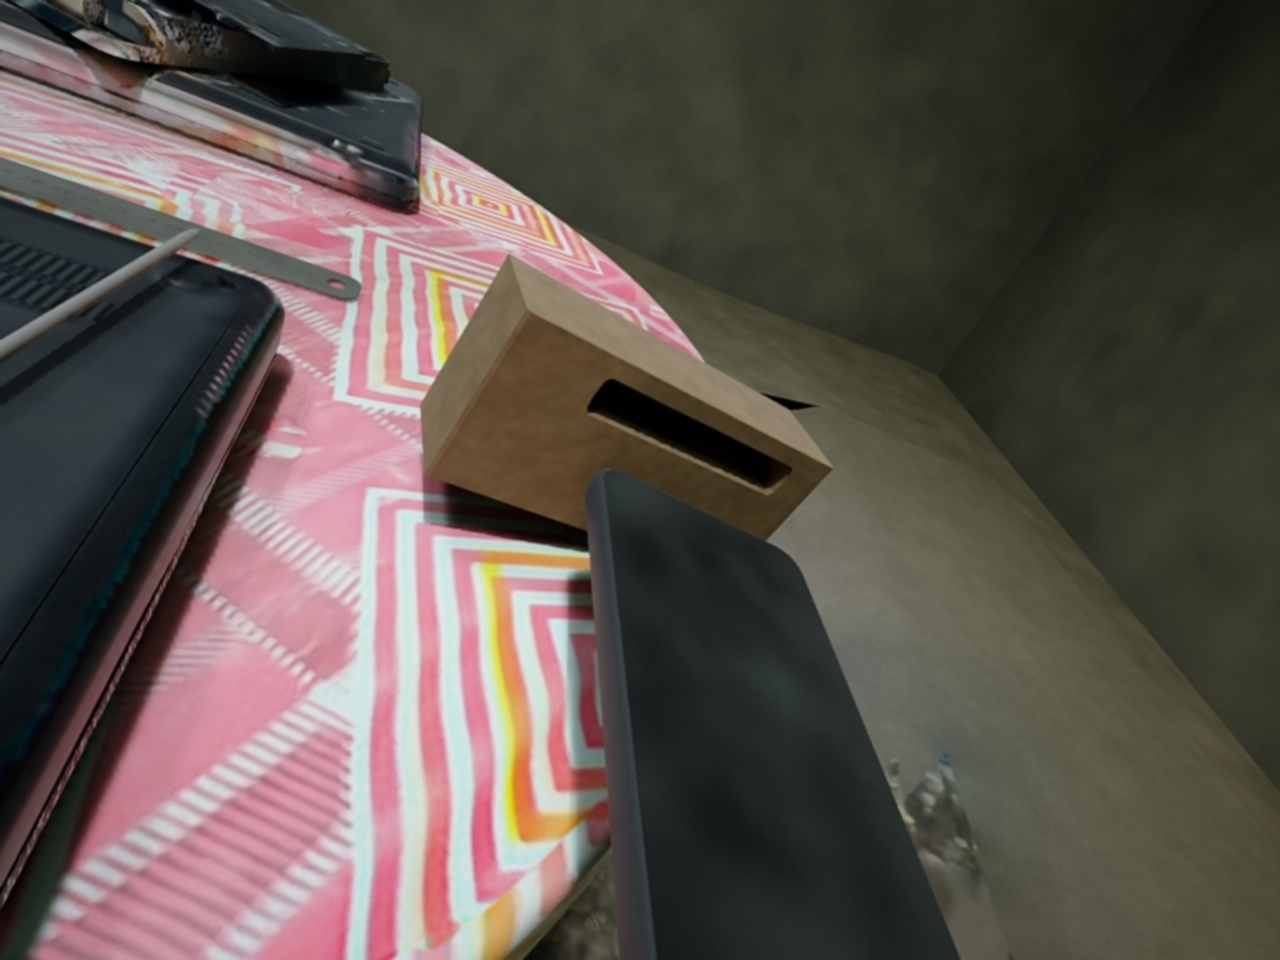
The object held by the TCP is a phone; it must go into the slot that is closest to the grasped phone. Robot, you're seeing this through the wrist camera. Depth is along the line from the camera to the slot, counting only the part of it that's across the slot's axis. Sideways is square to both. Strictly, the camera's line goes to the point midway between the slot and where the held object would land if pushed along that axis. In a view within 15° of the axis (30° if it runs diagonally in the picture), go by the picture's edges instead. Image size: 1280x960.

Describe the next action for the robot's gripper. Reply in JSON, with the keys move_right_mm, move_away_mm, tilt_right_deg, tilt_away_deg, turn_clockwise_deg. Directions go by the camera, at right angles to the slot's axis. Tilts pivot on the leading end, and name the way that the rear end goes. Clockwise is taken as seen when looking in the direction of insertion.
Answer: {"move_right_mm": 11.4, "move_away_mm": -7.7, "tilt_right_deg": 7, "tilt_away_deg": 7, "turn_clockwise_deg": 2}
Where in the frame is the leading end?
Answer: (695, 518)
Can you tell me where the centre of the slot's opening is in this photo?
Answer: (697, 442)
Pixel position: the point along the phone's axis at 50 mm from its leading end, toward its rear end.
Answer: (728, 645)
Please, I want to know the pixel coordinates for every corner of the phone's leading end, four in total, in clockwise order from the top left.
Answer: (608, 462), (786, 549), (770, 565), (593, 483)
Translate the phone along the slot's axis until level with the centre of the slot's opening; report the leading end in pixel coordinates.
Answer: (674, 475)
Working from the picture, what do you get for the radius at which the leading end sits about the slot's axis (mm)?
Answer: 13.8 mm
